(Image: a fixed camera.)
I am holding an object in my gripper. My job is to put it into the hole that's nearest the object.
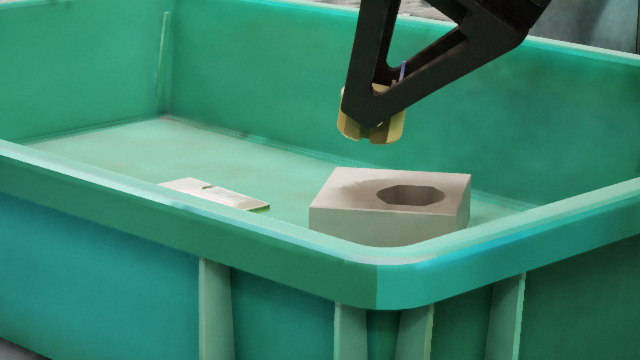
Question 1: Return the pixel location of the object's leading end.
x=368, y=135
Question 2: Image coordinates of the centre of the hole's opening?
x=411, y=195
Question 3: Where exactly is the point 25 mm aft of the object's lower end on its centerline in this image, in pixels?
x=378, y=77
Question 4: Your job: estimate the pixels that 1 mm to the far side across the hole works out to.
0.7
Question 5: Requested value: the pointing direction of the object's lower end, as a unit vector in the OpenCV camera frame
[-0.16, 0.92, 0.35]
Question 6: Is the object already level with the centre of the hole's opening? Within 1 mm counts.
no
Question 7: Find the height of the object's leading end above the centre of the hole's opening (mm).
23.7 mm
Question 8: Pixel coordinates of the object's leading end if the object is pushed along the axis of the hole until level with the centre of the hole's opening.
x=367, y=191
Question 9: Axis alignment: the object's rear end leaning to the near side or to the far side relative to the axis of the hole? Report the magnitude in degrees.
near side, 5°
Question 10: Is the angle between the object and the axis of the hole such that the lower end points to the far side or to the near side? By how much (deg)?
far side, 5°
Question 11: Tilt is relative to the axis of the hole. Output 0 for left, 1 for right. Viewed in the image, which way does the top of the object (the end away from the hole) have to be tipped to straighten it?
0
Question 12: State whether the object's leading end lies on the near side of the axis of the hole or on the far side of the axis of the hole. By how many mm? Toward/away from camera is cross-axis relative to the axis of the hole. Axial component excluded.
far side, 4.1 mm
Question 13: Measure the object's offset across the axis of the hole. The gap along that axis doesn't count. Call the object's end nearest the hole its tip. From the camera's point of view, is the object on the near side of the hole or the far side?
The far side.
